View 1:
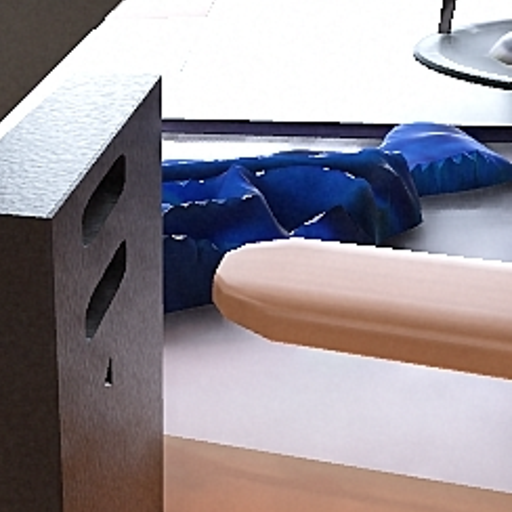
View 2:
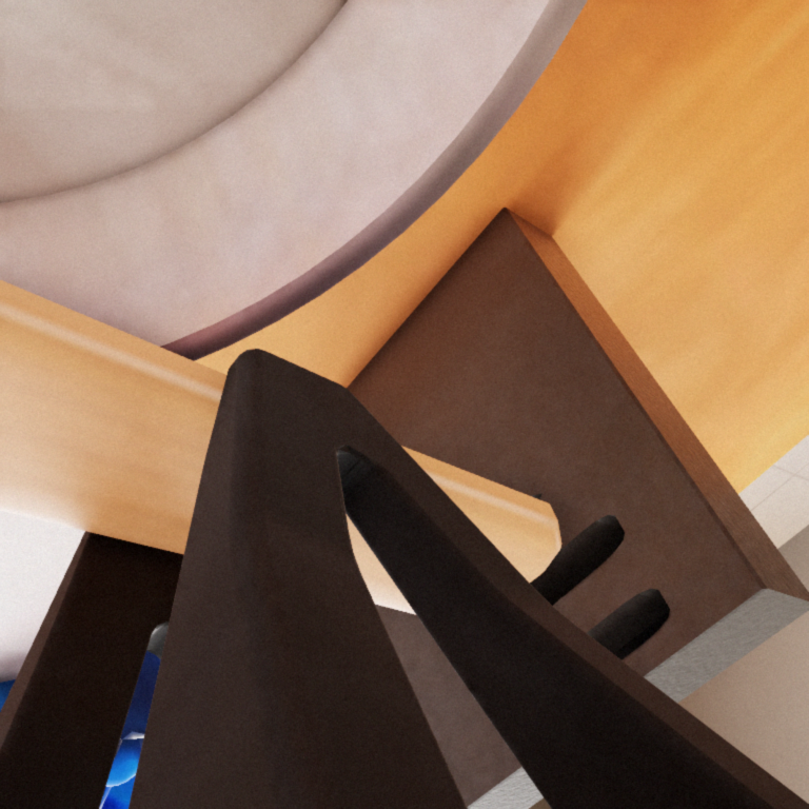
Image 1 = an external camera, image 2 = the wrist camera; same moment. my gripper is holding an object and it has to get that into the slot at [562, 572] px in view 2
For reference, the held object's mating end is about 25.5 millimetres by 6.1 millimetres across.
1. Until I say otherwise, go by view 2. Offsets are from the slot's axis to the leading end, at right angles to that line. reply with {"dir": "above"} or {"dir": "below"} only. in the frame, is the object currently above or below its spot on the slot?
{"dir": "below"}
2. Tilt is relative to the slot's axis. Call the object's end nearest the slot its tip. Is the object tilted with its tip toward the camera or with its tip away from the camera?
It's tilted 3.7° with its tip away from the camera.
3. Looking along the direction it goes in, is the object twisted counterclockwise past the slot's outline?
No.
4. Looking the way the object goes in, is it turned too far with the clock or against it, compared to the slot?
With it
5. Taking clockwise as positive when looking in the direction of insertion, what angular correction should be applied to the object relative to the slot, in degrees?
-2.0°
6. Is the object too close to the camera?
Yes.
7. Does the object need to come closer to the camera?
No.
